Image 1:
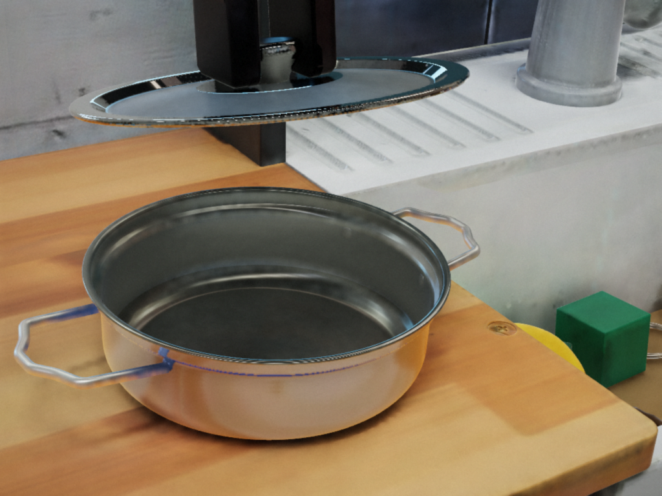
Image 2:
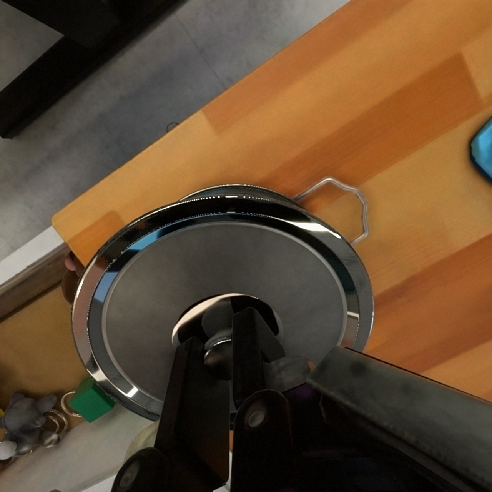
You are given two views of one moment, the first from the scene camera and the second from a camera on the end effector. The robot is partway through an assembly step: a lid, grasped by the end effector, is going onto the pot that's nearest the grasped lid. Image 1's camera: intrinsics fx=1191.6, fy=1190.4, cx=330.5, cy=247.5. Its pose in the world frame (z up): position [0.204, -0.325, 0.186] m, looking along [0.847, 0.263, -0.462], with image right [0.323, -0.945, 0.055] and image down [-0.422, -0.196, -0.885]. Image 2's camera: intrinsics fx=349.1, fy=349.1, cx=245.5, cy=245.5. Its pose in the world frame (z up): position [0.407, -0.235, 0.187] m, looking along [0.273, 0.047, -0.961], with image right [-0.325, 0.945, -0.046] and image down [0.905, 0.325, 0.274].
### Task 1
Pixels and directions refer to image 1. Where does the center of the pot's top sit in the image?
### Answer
(268, 262)

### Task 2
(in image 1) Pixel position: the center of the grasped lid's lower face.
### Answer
(270, 96)

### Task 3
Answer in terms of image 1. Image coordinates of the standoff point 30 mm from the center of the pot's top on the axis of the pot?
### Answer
(271, 162)

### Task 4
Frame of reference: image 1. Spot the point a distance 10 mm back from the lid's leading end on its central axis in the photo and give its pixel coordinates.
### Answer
(266, 56)

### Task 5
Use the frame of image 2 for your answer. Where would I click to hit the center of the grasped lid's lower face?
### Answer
(228, 330)

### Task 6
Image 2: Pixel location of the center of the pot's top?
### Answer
(237, 288)

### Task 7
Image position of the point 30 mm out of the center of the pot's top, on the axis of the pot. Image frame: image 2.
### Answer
(231, 317)

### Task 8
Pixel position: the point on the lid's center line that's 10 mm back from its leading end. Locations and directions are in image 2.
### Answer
(229, 352)

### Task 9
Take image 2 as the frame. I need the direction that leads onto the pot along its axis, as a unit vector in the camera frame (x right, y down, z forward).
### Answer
[0.05, -0.27, 0.96]

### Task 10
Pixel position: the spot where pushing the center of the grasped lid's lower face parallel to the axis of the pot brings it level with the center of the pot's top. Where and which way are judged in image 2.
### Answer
(238, 277)

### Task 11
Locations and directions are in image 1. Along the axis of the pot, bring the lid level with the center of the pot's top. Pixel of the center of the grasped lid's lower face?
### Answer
(264, 272)

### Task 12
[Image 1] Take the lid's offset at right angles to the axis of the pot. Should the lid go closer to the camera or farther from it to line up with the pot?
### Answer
Farther

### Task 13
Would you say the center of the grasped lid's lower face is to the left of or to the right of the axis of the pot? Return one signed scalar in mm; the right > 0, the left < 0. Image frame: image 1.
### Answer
-0.8

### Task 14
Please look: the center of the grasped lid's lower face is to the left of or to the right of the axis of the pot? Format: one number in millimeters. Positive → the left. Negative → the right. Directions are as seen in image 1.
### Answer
0.8

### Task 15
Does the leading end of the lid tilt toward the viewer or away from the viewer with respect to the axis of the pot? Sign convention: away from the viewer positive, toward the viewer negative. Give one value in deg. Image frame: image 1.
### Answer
-12

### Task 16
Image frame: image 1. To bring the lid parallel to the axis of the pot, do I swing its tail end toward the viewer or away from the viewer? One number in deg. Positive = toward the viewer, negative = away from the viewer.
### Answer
12
